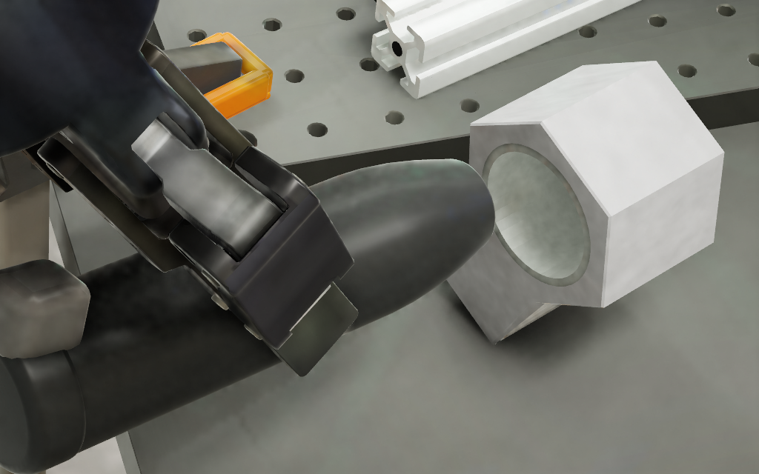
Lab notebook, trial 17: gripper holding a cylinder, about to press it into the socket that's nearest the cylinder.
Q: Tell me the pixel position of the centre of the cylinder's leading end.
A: (467,201)

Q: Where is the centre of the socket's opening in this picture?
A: (534,215)

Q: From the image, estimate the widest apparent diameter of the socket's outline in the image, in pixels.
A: 138 px

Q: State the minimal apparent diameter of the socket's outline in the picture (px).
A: 78 px

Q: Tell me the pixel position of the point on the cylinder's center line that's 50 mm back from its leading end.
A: (323,261)

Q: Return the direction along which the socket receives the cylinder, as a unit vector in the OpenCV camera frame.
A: [0.76, -0.41, 0.51]

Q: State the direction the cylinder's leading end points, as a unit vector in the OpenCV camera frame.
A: [0.76, -0.32, 0.56]

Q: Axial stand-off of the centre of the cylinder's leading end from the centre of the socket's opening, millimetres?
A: 23.4 mm

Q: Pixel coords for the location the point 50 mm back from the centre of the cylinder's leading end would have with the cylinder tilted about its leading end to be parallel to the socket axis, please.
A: (325,278)

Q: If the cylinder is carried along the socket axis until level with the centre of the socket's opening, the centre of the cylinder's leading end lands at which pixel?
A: (530,168)

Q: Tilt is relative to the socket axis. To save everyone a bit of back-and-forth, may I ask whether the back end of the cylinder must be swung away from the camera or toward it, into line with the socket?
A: Away

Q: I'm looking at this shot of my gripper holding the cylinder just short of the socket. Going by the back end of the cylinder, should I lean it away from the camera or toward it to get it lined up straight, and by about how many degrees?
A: Away from the camera, 4°

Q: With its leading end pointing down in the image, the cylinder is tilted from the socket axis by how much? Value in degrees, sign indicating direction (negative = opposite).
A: 5

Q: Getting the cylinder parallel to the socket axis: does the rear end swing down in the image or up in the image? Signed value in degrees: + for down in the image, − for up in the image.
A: 5

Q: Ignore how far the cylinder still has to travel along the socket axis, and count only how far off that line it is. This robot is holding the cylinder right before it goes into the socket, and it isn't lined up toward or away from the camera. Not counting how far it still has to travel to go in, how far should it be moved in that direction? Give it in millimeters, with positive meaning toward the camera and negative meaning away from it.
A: -9.1 mm

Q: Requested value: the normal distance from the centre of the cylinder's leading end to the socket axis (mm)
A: 15.2 mm
